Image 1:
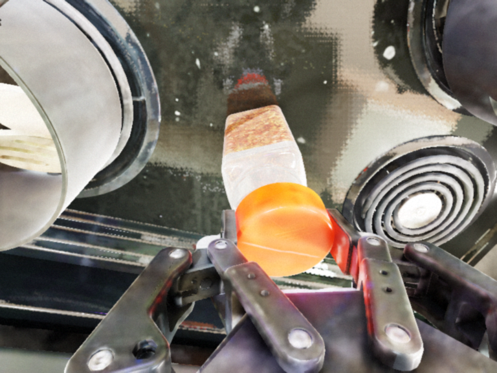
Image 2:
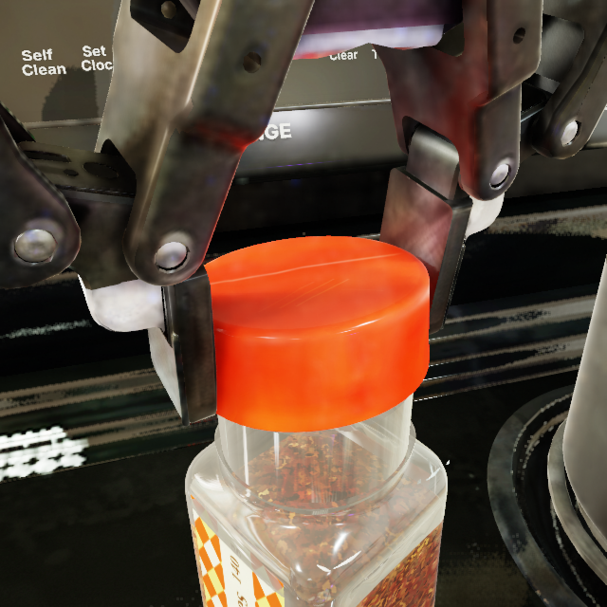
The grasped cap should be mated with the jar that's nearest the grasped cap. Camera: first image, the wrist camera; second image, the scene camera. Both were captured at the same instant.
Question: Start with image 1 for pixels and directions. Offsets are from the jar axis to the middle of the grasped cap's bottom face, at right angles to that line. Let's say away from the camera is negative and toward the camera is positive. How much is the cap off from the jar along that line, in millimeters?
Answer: +3 mm
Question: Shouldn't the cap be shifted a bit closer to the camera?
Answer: No
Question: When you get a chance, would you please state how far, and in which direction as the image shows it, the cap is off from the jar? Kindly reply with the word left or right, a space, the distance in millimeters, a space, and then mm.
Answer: right 4 mm
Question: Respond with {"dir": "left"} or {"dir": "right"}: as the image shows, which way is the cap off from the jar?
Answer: {"dir": "right"}
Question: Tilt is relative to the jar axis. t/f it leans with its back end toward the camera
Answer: false
